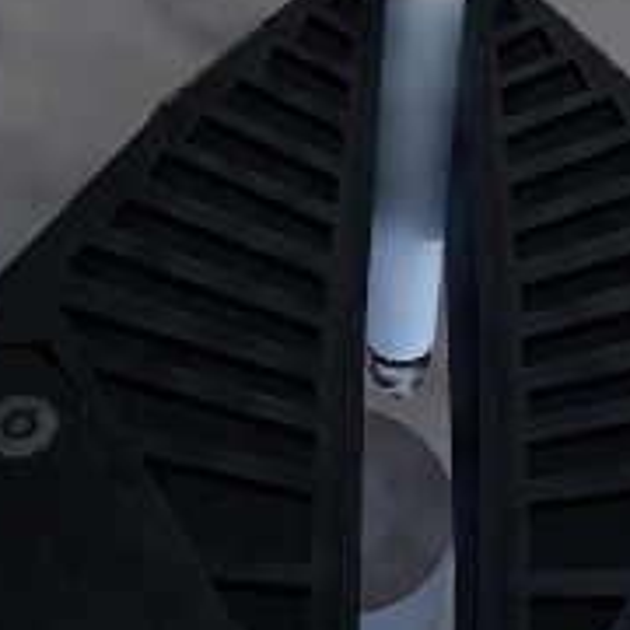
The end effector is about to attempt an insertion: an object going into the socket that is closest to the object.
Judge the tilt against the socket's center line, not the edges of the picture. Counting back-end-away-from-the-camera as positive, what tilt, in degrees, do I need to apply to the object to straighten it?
-8 degrees
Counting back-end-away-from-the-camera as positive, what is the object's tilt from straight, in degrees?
8 degrees
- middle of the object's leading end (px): (395, 385)
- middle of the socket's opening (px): (343, 506)
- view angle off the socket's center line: 29°
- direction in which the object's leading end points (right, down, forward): [-0.05, 0.83, 0.55]
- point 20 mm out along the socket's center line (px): (352, 401)
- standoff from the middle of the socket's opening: 23.0 mm
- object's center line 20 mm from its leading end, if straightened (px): (409, 261)
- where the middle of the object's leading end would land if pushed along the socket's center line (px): (382, 507)
